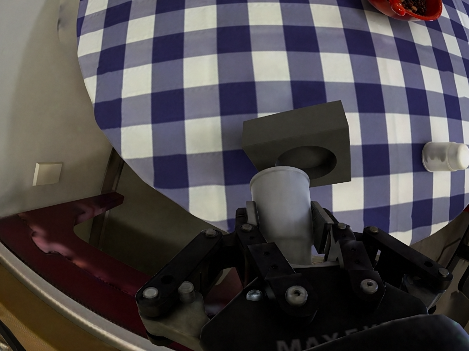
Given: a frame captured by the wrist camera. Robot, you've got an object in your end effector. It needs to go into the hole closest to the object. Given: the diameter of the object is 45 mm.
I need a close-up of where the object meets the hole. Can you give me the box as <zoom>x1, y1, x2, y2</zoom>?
<zoom>200, 90, 420, 310</zoom>
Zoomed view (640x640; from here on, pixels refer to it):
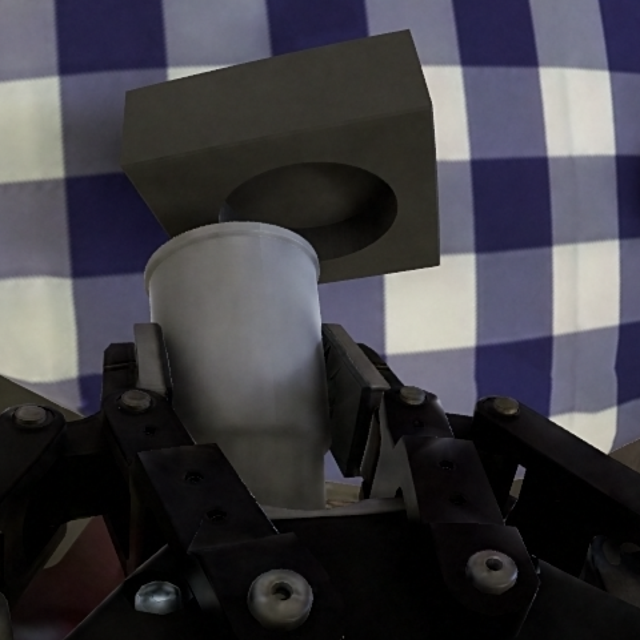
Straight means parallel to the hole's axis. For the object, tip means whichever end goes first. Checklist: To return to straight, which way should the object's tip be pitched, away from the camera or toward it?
The tip should be pitched 4° toward the camera.
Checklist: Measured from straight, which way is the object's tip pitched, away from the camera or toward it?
The tip is pitched 4° away from the camera.
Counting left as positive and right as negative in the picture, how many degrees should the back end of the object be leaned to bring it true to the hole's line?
4°
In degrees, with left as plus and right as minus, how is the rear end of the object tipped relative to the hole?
-4°
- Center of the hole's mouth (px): x=309, y=217
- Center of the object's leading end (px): x=231, y=274
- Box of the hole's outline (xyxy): [219, 162, 397, 262]
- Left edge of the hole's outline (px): x=219, y=223
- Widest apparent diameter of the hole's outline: 179 px
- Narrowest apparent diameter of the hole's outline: 99 px
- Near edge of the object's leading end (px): x=223, y=221
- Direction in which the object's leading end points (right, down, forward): [0.03, -0.82, 0.58]
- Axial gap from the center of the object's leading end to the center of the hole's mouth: 16.1 mm
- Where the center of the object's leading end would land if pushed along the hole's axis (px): x=230, y=221
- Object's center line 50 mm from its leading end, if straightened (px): x=231, y=466
